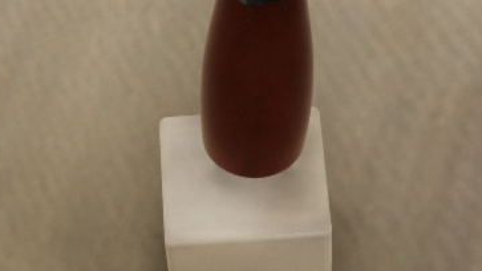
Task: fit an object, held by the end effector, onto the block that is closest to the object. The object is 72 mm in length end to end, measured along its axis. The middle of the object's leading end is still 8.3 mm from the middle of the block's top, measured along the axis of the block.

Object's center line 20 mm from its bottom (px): (258, 63)
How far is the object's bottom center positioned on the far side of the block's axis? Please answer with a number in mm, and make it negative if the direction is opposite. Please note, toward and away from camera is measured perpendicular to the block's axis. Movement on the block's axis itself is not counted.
0.3
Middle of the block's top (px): (243, 170)
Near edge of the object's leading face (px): (255, 181)
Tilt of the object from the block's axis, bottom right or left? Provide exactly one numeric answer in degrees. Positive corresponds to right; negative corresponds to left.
-4
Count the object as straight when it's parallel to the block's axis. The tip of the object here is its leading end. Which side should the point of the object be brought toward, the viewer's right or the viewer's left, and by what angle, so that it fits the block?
The viewer's right, 4°
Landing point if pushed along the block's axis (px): (254, 168)
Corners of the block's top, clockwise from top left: (158, 114), (318, 102), (332, 230), (164, 242)
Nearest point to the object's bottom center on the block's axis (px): (241, 142)
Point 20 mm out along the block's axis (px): (238, 99)
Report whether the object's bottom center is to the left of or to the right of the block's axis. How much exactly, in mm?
2.1 mm right
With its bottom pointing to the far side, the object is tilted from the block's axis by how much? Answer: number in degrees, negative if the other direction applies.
-1
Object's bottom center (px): (253, 140)
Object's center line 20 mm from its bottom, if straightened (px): (249, 66)
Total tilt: 4°
